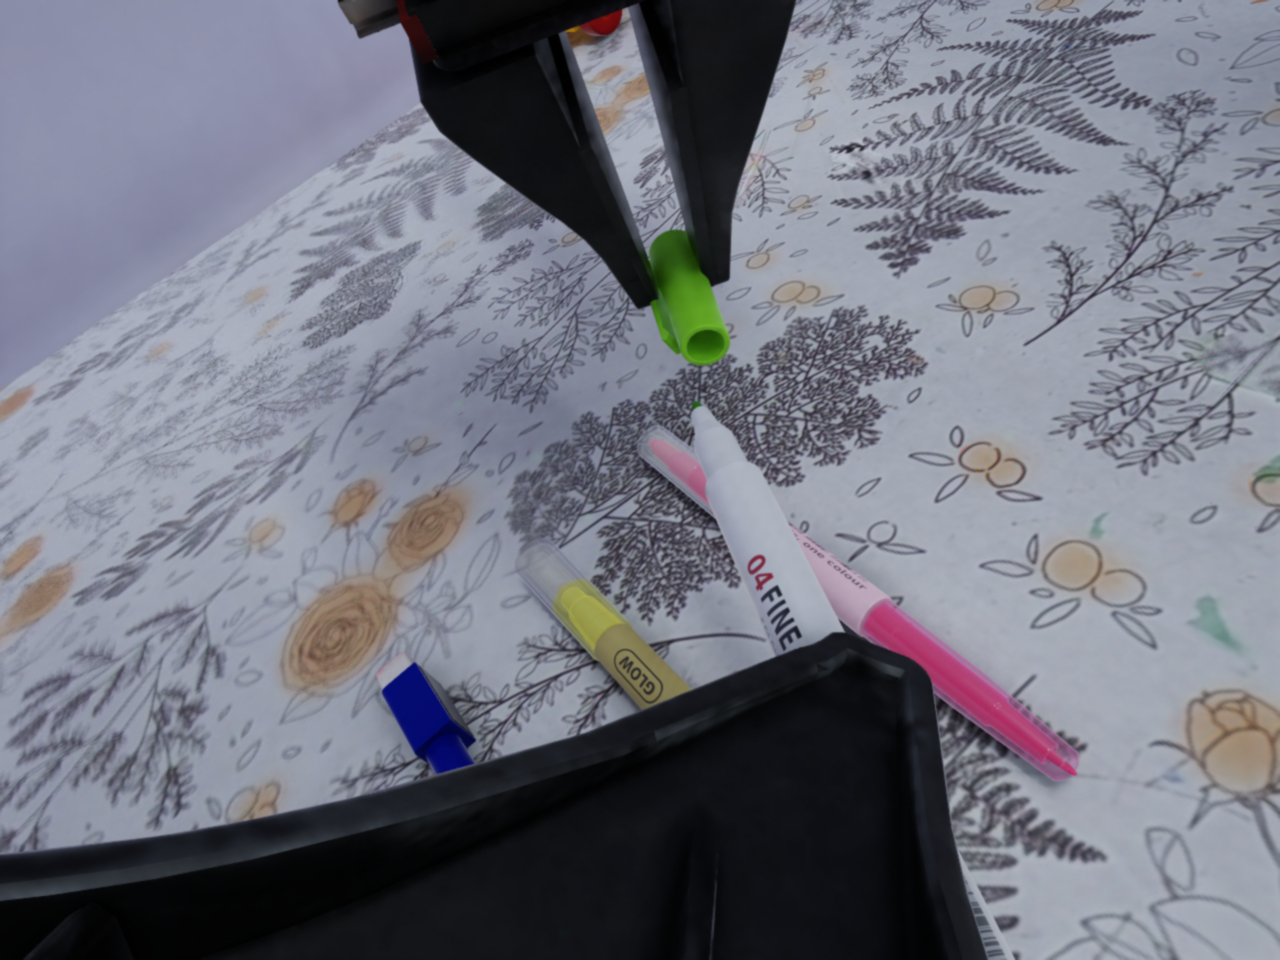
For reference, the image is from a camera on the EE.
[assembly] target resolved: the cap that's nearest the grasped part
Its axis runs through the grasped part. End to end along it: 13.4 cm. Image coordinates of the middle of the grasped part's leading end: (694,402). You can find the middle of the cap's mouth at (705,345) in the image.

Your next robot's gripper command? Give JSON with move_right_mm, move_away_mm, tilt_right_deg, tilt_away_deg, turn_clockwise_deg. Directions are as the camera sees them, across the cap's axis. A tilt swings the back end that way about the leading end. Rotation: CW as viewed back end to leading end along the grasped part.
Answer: {"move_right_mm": 5.6, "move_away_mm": 8.3, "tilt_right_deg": -6, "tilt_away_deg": 1, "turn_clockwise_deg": 0}
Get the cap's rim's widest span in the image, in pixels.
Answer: 38
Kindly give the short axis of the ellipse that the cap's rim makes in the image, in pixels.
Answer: 30
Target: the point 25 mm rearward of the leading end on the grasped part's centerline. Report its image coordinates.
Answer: (735,489)
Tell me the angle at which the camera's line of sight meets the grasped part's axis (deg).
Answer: 41
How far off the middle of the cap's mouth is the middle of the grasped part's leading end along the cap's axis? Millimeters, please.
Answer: 26.3 mm
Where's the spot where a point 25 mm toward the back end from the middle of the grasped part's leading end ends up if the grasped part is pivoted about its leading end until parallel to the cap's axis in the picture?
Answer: (722,495)
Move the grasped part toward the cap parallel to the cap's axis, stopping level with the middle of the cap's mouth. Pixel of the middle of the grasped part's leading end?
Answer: (671,324)
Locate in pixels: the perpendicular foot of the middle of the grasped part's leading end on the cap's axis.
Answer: (731,423)
